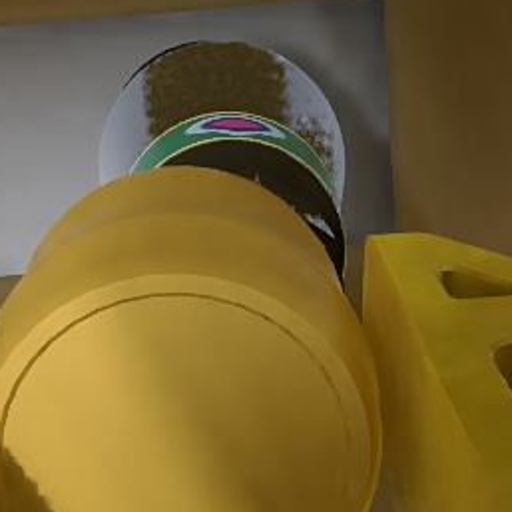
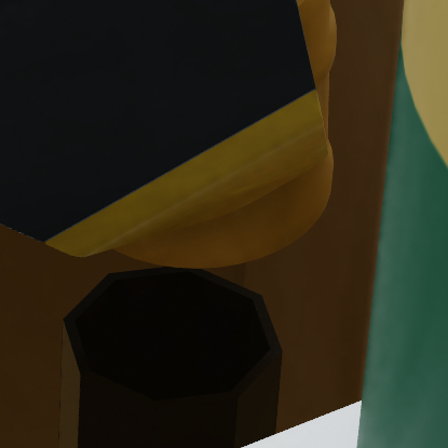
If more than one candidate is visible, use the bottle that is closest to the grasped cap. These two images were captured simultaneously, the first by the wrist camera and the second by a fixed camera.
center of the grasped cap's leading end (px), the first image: [182, 323]
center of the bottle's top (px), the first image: [239, 300]
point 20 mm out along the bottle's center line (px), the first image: [244, 345]
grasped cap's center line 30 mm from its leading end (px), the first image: [176, 441]
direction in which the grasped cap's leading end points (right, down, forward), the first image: [-0.05, -0.25, 0.97]
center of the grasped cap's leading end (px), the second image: [197, 180]
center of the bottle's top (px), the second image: [172, 334]
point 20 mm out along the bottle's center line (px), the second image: [179, 215]
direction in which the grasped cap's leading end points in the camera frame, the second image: [0.06, 0.74, 0.68]
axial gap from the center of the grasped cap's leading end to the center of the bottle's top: 20.3 mm
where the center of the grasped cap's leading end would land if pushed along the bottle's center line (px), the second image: [190, 301]
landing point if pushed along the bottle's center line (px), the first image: [186, 281]
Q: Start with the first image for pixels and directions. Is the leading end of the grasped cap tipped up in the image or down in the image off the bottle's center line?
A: up
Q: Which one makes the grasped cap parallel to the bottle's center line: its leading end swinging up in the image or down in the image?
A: down
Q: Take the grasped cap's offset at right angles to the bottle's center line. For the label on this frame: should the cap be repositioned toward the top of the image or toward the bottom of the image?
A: Bottom
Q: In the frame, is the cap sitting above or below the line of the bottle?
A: Above
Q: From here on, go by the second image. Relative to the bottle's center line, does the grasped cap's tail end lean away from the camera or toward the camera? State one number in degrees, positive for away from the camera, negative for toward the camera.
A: -1
